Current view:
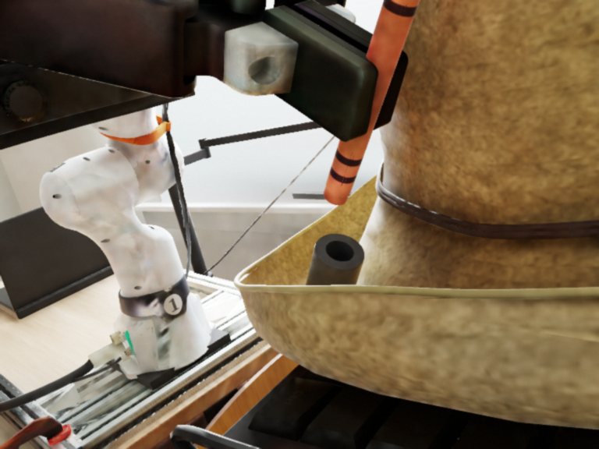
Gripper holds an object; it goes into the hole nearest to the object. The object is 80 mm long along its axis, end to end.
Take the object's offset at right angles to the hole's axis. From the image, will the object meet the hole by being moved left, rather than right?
No

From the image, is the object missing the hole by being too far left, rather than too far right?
Yes

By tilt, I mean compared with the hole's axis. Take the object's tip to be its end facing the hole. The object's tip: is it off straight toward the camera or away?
Away, by 3°.

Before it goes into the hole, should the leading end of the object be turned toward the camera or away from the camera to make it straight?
toward

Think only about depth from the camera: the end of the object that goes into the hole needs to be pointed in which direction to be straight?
Toward the camera

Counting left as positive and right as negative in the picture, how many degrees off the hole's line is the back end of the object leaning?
-4°

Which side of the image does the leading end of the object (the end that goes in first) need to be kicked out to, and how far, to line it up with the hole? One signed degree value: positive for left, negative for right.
-4°

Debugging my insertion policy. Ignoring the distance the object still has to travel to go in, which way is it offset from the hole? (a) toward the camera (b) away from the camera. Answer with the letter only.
b
